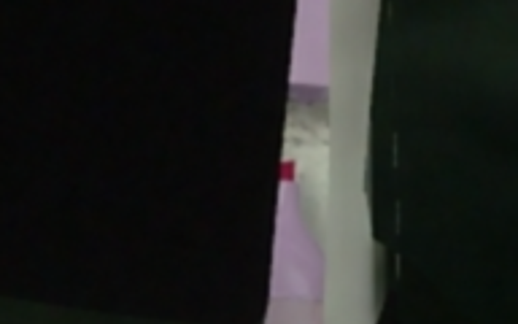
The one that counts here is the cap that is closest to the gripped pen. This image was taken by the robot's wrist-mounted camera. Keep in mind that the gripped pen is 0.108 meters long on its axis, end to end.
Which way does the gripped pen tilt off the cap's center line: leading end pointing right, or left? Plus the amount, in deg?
0°
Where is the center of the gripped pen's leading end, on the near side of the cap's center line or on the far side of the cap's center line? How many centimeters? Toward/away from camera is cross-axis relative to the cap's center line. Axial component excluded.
Can't tell exactly from this view: probably between 0.6 cm to the near side and 0.4 cm to the far side. I'd look again from closer, or from another side.
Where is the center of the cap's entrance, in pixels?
[308, 92]
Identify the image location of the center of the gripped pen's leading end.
[287, 159]
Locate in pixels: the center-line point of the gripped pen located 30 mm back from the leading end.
[277, 292]
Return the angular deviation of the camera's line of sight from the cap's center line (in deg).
74°
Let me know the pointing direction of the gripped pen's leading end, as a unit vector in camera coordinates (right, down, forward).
[0.07, -0.91, 0.40]
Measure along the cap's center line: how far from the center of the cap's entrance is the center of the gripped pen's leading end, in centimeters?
1.6 cm
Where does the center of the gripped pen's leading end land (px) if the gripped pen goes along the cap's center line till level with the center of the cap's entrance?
[291, 94]
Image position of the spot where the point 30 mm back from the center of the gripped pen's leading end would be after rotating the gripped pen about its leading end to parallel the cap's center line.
[277, 292]
